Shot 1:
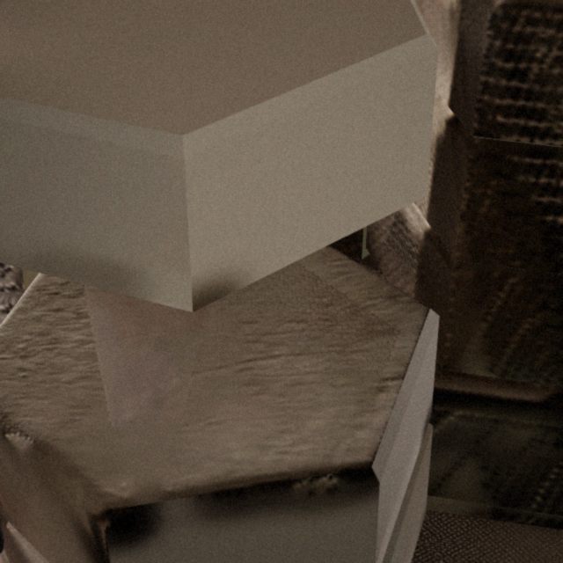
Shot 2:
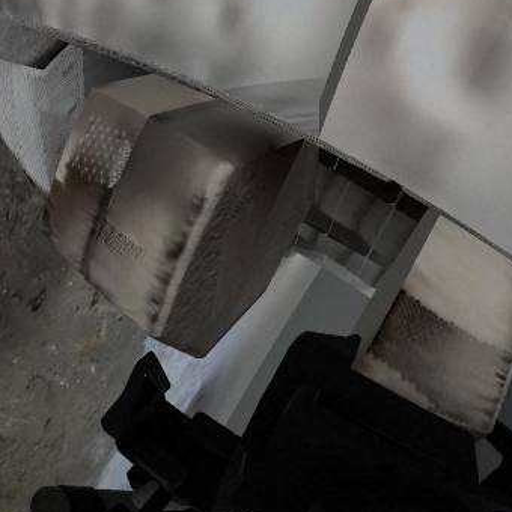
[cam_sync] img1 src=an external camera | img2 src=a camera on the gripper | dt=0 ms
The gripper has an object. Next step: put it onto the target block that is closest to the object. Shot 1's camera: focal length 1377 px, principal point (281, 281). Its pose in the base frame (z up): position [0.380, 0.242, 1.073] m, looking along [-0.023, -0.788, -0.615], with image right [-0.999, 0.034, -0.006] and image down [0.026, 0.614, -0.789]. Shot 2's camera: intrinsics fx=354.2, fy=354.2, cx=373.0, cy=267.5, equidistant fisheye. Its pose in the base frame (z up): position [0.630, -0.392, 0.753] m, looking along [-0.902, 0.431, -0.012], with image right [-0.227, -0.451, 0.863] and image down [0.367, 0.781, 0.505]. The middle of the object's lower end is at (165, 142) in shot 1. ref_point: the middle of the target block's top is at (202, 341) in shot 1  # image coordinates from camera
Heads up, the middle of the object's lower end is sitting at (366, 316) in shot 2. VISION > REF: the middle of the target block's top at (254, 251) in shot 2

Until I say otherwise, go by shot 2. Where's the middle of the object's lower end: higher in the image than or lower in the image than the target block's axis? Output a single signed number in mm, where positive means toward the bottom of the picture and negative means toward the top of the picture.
-1.5

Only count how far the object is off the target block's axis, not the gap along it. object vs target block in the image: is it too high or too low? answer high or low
high

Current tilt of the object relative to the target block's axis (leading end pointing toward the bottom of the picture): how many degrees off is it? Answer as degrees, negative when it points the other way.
-1

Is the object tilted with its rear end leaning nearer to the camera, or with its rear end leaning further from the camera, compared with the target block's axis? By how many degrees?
further, 1 degree

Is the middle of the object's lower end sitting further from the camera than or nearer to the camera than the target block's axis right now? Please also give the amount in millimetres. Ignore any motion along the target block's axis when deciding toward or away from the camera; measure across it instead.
nearer, 14.6 mm

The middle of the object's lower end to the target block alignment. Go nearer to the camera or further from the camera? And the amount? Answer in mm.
further, 14.6 mm
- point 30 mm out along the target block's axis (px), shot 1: (200, 289)
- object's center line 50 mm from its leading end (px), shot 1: (159, 36)
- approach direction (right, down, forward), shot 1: [0.01, 0.79, 0.61]
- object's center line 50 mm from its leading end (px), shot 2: (424, 350)
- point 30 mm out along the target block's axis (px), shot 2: (285, 270)
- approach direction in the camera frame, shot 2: [-0.86, -0.51, 0.01]
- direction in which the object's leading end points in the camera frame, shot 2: [-0.86, -0.52, 0.00]
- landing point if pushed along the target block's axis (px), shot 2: (250, 246)
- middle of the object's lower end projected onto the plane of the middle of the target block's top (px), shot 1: (178, 328)

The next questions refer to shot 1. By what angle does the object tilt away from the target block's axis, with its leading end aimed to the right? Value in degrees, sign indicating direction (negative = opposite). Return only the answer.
0
